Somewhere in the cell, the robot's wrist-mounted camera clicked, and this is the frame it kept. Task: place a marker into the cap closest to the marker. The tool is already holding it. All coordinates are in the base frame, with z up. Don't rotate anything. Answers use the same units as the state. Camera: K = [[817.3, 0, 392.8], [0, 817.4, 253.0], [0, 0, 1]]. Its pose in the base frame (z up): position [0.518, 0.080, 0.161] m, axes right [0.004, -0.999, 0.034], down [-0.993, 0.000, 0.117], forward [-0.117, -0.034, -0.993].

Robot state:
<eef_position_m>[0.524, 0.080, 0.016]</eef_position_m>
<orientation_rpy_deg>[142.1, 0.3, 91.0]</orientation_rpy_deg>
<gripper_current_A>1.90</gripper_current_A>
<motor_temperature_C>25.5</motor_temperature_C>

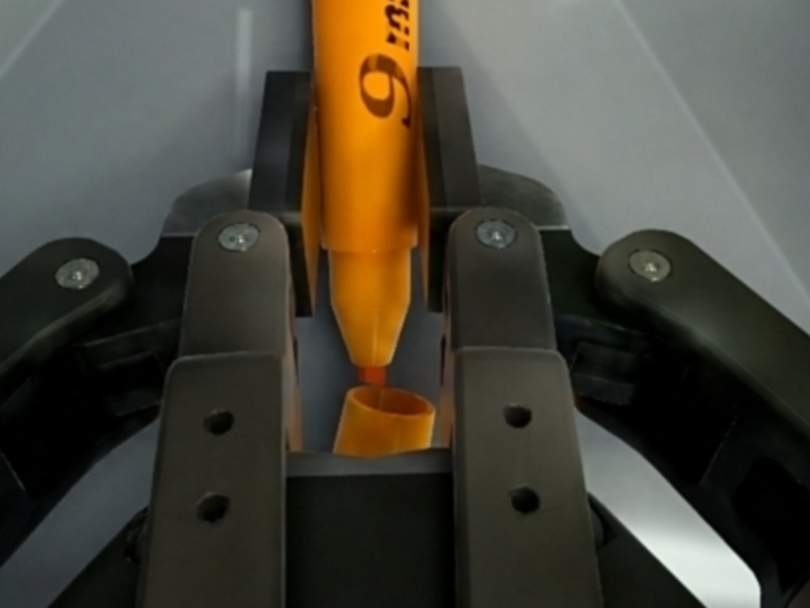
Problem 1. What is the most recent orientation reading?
[142.1, 0.3, 91.0]

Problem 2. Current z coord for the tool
0.016

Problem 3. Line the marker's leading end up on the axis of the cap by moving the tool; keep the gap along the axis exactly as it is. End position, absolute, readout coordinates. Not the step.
[0.523, 0.077, 0.018]
